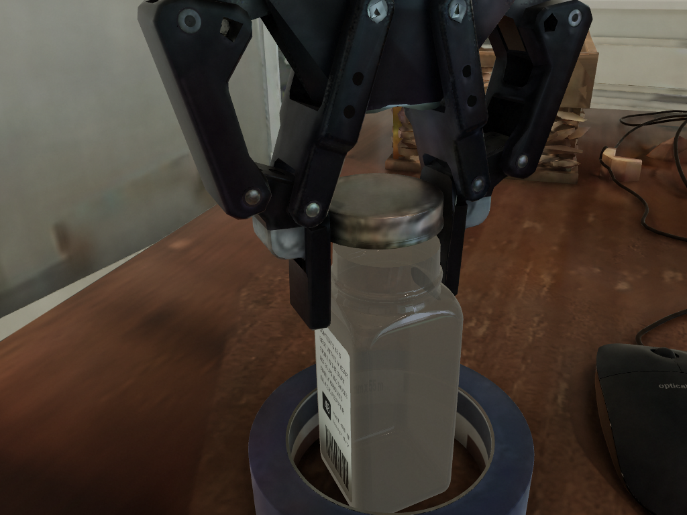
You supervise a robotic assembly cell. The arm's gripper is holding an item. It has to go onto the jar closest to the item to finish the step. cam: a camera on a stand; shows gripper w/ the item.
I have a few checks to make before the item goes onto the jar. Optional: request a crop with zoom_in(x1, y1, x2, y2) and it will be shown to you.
zoom_in(290, 120, 490, 320)
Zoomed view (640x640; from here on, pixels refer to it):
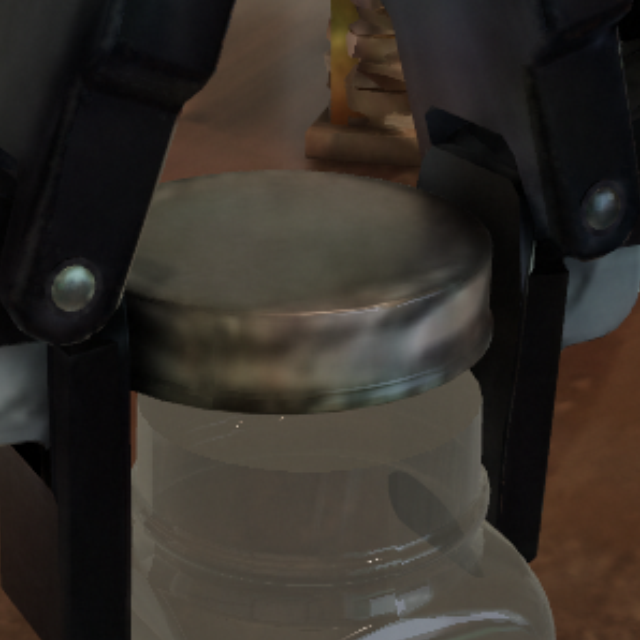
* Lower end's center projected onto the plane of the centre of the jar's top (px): (279, 370)
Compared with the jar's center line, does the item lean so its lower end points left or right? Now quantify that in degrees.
0°
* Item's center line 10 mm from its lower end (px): (280, 239)
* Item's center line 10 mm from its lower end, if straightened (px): (279, 239)
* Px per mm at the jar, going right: 9.5
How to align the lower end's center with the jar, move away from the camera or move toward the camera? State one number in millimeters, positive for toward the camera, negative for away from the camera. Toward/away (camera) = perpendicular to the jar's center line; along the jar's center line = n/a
5.1
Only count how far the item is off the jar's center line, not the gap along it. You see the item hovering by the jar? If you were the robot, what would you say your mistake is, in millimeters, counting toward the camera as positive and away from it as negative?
-5.1 mm
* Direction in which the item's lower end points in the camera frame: [0.01, 0.90, 0.44]
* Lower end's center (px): (279, 327)
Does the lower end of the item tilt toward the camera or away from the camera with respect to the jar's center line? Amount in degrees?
0°
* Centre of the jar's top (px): (308, 389)
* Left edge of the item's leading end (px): (68, 325)
